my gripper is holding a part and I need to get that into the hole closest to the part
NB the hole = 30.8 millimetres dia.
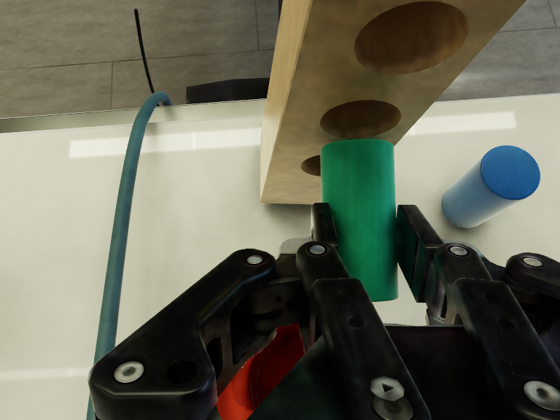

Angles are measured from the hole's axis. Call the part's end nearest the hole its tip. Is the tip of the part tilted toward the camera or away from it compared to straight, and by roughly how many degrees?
Toward the camera, 10°
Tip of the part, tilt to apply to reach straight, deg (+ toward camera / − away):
-10°
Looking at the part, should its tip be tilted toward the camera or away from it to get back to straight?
away
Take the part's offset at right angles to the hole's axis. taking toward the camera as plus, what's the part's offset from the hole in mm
-11.6 mm
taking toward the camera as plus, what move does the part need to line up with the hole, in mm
+11.6 mm
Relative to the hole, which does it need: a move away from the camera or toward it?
toward
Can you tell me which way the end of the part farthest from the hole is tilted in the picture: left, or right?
Left
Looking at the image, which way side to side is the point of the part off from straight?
Right
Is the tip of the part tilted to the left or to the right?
The tip is tilted to the right.
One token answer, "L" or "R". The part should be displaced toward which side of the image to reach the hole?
R
